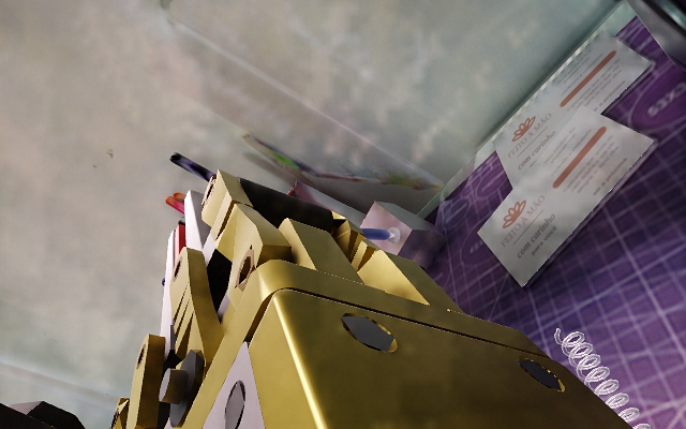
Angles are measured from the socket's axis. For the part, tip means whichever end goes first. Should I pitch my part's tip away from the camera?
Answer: No.
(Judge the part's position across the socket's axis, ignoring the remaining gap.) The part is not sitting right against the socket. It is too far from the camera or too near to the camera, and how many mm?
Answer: Too near to the camera, by 1.6 mm.
